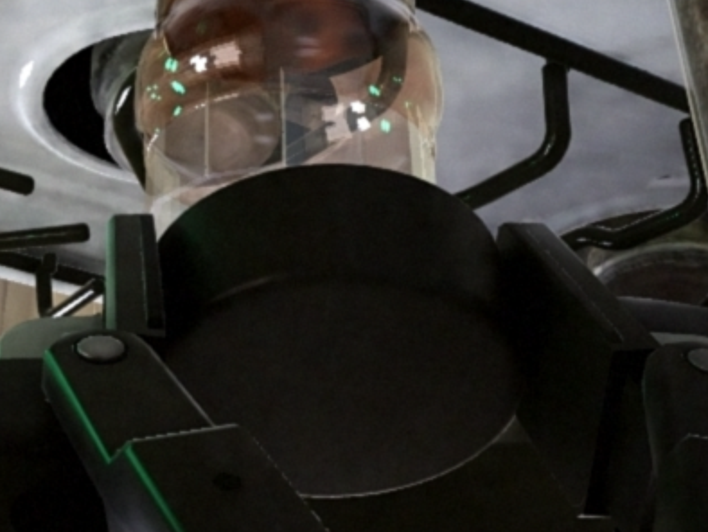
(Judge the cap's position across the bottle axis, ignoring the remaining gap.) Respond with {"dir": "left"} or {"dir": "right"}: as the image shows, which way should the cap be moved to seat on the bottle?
{"dir": "left"}
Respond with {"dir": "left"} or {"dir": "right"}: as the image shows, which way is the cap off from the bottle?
{"dir": "right"}
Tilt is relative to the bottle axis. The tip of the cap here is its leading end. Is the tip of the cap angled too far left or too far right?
Too far left
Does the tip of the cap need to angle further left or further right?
Further right
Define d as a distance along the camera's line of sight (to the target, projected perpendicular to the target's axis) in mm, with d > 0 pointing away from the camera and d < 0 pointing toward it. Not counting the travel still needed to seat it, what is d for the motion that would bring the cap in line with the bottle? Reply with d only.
5
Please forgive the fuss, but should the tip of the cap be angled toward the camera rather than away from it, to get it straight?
Yes
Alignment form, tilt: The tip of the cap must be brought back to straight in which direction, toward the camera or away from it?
The tip must be brought back 18.3° toward the camera.
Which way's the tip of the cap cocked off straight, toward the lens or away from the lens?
Away
